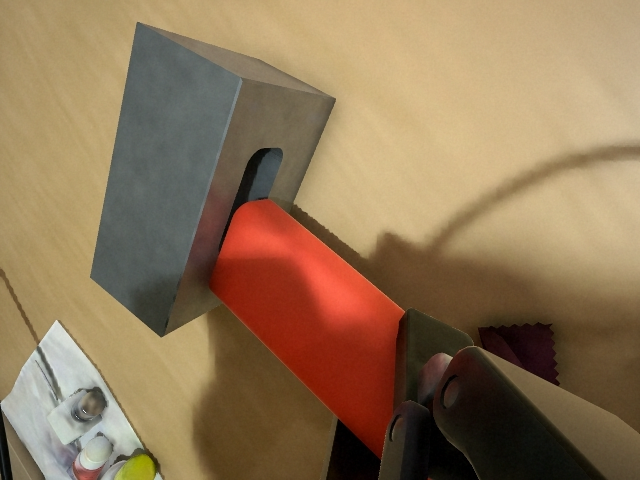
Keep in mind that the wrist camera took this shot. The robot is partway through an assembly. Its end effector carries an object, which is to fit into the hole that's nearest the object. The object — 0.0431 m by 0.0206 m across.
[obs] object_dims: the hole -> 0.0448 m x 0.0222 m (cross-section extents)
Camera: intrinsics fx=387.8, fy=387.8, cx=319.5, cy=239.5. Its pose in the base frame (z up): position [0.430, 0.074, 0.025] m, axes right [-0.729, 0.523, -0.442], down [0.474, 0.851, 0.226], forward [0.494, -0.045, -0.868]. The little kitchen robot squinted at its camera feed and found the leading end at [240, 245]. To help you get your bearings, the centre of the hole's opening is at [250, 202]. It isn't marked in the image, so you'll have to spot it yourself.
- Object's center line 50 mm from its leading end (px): [333, 332]
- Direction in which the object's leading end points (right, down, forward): [-0.72, -0.58, 0.38]
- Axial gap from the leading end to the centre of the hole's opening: 3 mm
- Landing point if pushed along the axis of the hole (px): [234, 242]

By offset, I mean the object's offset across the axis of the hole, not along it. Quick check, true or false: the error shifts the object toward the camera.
False

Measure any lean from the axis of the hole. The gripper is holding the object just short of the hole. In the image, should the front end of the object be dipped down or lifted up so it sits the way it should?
down

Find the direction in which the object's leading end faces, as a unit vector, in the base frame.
[0.43, -0.89, -0.14]

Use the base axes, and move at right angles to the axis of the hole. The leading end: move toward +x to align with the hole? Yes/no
No

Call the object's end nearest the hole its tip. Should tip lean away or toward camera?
toward

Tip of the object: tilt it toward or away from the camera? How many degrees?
Toward, 5.9°

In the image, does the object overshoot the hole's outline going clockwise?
No.

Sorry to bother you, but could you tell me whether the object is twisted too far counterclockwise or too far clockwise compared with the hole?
Counterclockwise

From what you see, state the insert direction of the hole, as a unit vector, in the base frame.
[0.48, -0.88, 0.00]

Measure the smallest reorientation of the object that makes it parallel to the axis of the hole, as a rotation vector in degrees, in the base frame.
[-7, -4, 3]

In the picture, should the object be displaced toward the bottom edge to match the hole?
No

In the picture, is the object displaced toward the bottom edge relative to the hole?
Yes

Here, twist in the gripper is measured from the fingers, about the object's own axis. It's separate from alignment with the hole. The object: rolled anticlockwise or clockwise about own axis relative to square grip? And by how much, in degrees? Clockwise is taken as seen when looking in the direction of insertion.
Anticlockwise, 1.1°

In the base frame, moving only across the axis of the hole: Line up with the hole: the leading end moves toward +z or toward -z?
-z
